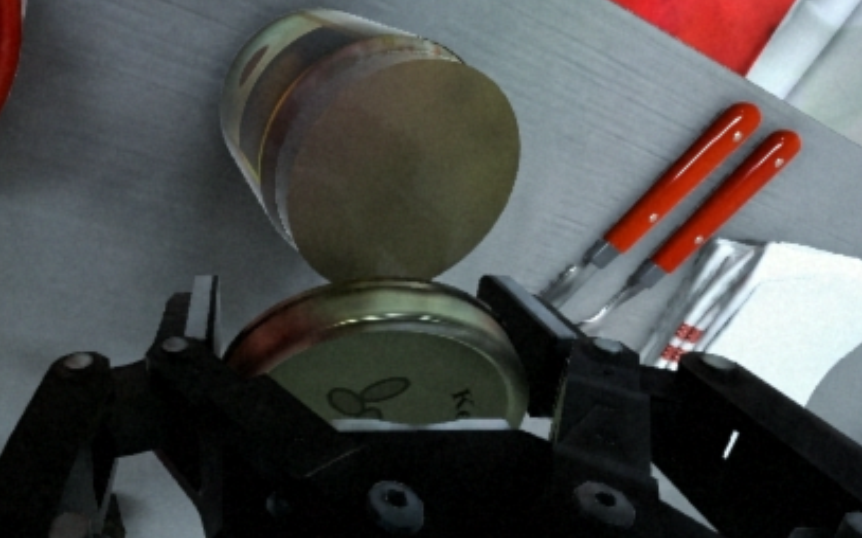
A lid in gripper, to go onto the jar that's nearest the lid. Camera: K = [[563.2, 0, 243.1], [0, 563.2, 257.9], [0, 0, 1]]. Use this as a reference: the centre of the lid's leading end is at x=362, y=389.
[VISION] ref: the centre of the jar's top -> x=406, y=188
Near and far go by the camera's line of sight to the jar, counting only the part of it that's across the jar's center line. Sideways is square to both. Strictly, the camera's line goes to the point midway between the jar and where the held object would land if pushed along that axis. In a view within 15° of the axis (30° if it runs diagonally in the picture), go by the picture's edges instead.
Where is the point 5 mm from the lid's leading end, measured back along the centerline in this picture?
x=366, y=406
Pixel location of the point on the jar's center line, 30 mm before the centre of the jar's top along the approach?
x=467, y=239
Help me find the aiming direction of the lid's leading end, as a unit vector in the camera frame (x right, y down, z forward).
[-0.02, -0.61, 0.79]
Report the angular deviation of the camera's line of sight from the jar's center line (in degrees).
36°
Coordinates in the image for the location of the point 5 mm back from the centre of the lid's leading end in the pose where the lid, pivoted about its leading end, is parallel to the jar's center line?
x=370, y=403
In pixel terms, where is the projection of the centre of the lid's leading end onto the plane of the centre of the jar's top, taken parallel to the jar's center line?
x=321, y=318
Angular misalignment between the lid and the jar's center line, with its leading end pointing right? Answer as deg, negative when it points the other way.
+14
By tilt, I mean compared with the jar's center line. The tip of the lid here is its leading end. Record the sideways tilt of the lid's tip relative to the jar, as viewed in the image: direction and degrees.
Right, 14°
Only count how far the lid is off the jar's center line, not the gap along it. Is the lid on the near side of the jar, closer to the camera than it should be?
No
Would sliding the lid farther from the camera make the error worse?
Yes
